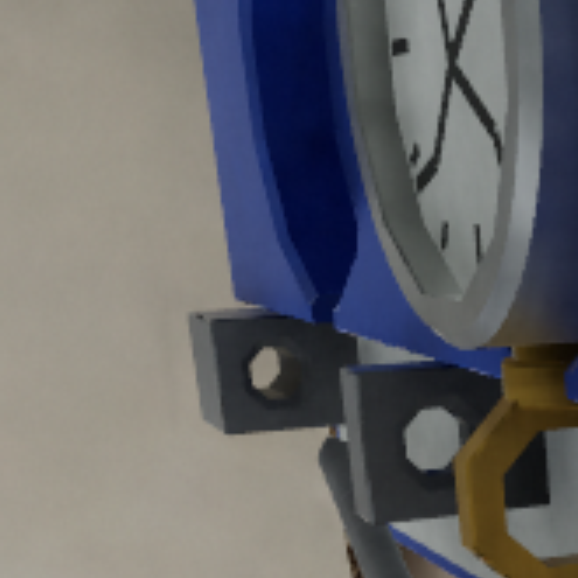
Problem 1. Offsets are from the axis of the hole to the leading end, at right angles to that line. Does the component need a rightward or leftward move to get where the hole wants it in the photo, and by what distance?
Leftward, 3.1 mm
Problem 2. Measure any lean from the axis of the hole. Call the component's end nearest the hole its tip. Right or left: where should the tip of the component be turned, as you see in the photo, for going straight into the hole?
left
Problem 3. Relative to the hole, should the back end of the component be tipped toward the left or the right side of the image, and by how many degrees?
Toward the right side, 5 degrees
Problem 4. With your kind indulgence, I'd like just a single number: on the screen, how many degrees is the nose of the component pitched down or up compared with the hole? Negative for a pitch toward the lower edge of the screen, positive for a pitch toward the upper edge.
+17°
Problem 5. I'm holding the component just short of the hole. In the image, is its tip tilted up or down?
Up
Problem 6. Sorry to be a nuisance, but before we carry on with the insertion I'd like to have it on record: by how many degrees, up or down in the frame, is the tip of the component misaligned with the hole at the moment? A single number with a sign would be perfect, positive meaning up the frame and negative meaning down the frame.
+17°
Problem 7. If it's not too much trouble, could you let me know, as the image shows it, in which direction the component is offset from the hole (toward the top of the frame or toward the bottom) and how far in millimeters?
Toward the bottom of the frame, 7.6 mm
